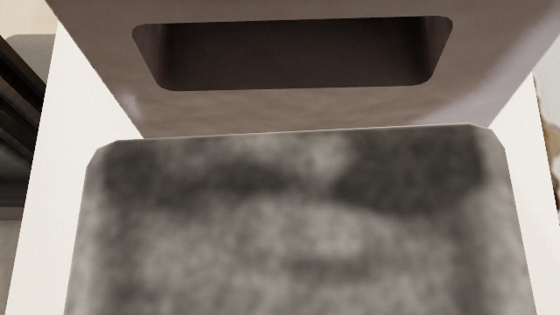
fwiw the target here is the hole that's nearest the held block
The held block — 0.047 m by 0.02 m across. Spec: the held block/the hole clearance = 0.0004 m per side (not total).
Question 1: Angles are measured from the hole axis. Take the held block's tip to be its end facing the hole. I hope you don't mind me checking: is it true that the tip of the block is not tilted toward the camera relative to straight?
Yes

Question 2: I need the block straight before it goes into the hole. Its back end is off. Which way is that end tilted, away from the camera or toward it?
Toward the camera.

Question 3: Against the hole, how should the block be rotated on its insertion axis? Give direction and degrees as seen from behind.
Clockwise 3°

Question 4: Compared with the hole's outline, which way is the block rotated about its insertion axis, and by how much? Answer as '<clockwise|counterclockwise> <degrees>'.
counterclockwise 3

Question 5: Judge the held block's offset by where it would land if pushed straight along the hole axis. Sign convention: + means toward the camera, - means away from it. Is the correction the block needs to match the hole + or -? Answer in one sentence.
The correction is -.
